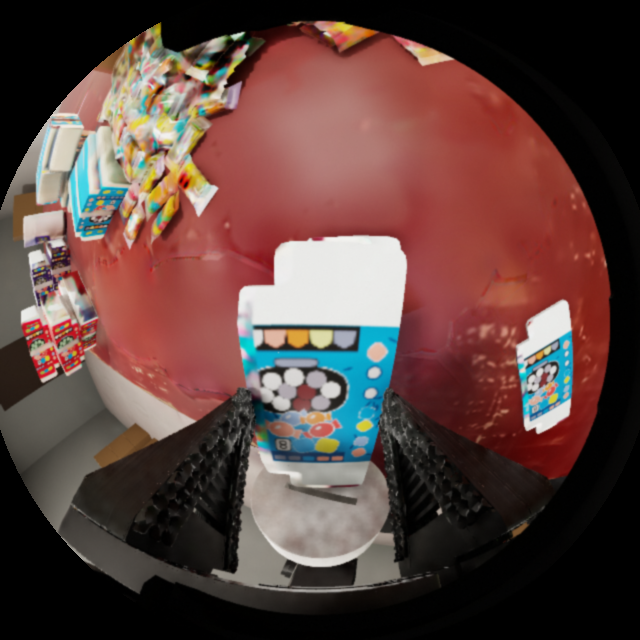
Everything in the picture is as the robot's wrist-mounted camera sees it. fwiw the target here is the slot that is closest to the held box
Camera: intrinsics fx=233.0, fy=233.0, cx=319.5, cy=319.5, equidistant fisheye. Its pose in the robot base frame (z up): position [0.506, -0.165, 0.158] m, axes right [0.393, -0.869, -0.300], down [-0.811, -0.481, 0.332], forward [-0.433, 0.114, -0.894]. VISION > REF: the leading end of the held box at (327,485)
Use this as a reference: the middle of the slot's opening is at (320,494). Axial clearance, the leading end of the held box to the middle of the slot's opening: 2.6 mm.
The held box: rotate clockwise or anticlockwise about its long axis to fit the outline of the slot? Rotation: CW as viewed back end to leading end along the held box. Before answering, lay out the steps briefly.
Across its leading end, its midline runs from (294,484) to (358,484)
Matched to the slot, that would run from (296,477) to (358,492)
So it's rolled about 18° anticlockwise
Answer: clockwise

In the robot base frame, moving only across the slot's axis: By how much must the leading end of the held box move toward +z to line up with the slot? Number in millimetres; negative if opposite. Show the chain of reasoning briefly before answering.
Move to the right ≈ -4.3 mm, along [0.41, -0.86, -0.30]
Move further from the camera ≈ -5.0 mm, along [-0.13, 0.27, -0.95]
z: -4.3 × -0.3 + -5.0 × -0.95 = 6.0 mm
Answer: 6.0

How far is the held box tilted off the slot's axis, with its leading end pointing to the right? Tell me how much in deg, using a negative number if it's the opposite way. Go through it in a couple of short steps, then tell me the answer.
Leading end at (327,485)
50 mm back along its center line: (331,435)
If it were straight, that would be at (327,436)
The difference has a component of 4.5 px to the right
At about 2.08 px/mm, that's 4.5 / 2.08 = 2.2 mm
Its back end leans asin(2.2 / 50) = 3° that way, so its leading end points to the left
Answer: -3

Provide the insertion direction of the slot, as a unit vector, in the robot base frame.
[-0.90, -0.43, 0.00]

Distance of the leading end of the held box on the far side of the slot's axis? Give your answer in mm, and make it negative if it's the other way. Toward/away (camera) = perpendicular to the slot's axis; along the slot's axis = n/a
5.0

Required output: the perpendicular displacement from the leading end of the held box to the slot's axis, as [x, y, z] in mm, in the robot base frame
[-1.1, 2.3, 6.1]

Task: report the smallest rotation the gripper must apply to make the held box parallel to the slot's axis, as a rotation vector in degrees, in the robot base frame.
[1, -1, 2]

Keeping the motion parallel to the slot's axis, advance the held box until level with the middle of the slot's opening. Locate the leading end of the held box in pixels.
(327,487)
